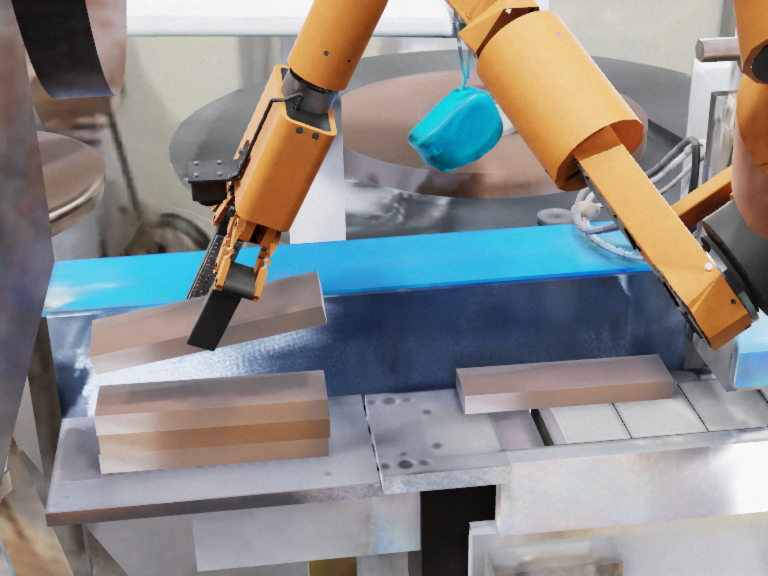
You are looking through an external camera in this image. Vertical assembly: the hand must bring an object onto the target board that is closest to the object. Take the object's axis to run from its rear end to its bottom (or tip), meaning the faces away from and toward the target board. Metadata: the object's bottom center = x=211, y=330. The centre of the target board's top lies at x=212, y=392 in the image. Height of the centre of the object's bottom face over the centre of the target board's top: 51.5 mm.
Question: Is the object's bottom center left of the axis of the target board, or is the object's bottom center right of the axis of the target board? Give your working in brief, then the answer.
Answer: Bottom at x=211, y=330, target board at x=212, y=392
Gap along the axis ≈ 51.5 mm
Pushed straight on, it lands at x=216, y=389
Its miss has a component of 4.3 px right
Scale that way ≈ 1.31 px/mm
Offset = 4.3 / 1.31 = 3.3 mm
Final answer: Right
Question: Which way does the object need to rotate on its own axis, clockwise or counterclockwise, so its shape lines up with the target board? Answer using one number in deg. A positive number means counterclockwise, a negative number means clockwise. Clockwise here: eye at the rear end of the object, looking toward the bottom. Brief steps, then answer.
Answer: Across its bottom, its midline runs from x=97, y=356 to x=324, y=305
Matched to the target board, that would run from x=97, y=355 to x=324, y=306
So it's rolled about 0°
Final answer: 0
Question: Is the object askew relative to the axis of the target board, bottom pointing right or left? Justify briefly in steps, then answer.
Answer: Bottom at x=211, y=330
10 mm back along its center line: x=207, y=320
If it were straight, that would be at x=210, y=319
The difference has a component of 2.5 px left
At about 1.35 px/mm, that's 2.5 / 1.35 = 1.9 mm
Its rear end leans asin(1.9 / 10) = 11° that way, so its bottom points right
Final answer: Right
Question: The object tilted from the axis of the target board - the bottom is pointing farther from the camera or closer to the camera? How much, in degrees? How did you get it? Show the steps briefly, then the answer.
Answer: If it were straight, the object would be seen about 62° from end-on
It's seen about 54° from end-on
Its rear end leans 62 - 54 = 8° closer to the camera, so its bottom points farther from the camera
Final answer: Farther, 8 degrees
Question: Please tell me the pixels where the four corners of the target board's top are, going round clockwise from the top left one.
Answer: x=99, y=385, x=324, y=369, x=328, y=399, x=93, y=416
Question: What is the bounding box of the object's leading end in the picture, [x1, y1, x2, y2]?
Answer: [96, 288, 327, 375]
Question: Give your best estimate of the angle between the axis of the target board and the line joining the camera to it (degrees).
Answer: 59 degrees
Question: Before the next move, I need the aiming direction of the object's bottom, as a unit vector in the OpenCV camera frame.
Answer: [0.17, 0.79, 0.59]
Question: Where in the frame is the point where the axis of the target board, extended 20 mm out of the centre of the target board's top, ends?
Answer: x=210, y=369
